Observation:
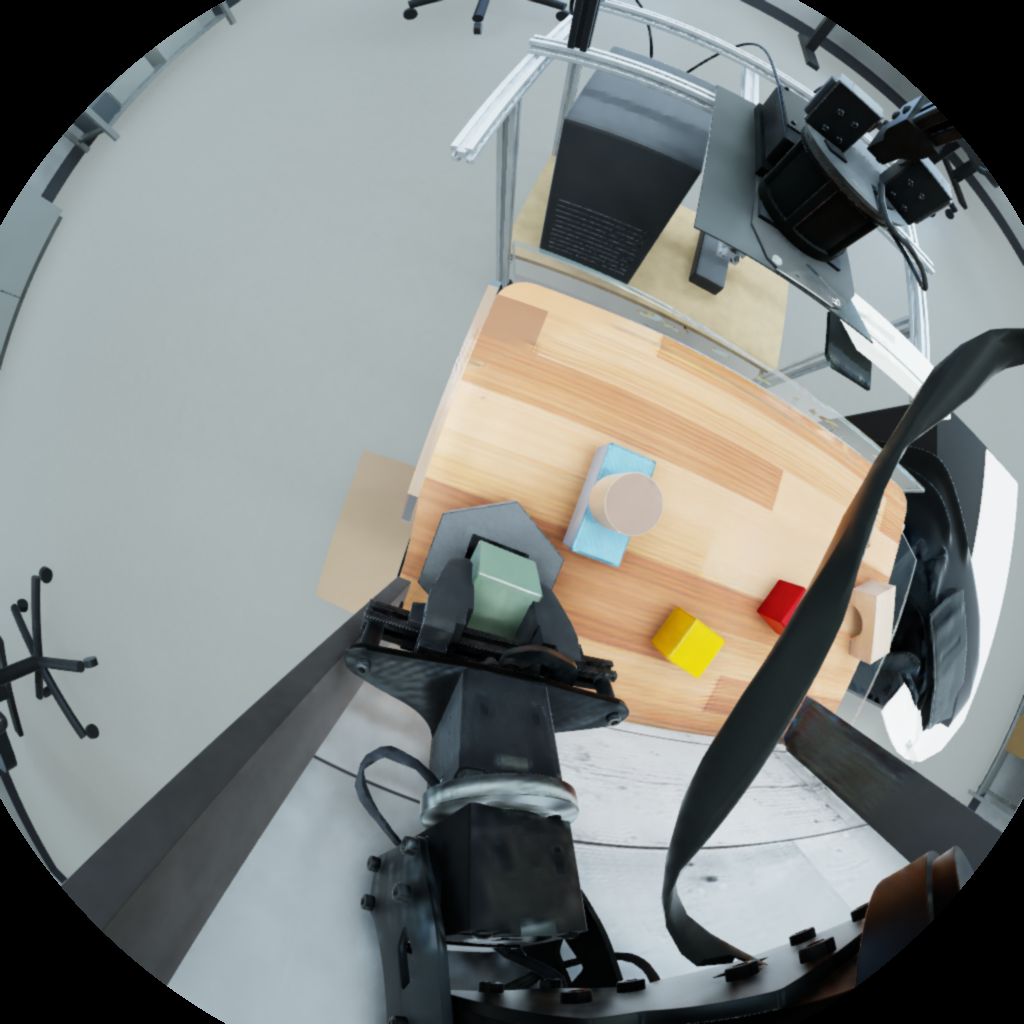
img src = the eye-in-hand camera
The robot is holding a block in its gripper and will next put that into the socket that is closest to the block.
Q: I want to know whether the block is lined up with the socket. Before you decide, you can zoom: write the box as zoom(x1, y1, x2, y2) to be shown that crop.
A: zoom(410, 500, 580, 670)
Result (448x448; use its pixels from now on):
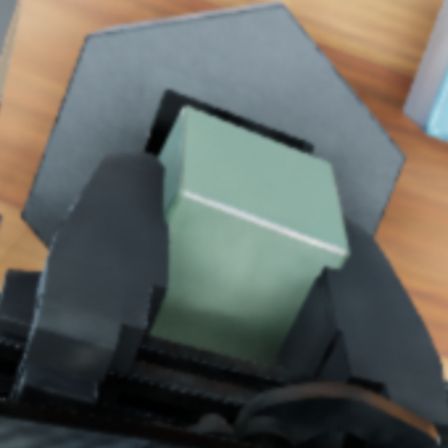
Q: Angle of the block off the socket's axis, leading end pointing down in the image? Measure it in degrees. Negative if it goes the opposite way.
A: -21
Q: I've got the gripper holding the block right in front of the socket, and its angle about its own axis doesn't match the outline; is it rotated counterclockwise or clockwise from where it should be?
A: It's rotated 4° clockwise from where it should be.
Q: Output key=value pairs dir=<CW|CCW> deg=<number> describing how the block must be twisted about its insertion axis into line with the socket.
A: dir=CCW deg=4
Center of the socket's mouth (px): (212, 189)
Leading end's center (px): (224, 197)
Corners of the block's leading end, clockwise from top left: (183, 103), (332, 162), (262, 281), (120, 229)
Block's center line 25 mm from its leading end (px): (227, 279)
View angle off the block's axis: 33°
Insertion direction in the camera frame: [-0.04, -0.05, 1.00]
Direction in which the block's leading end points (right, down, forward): [-0.05, -0.40, 0.91]
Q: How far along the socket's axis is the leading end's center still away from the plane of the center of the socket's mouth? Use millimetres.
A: Unclear from nearly end-on: probably 0 to 15 mm. A look from the side would settle it.
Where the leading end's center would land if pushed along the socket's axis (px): (225, 187)
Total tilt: 21°
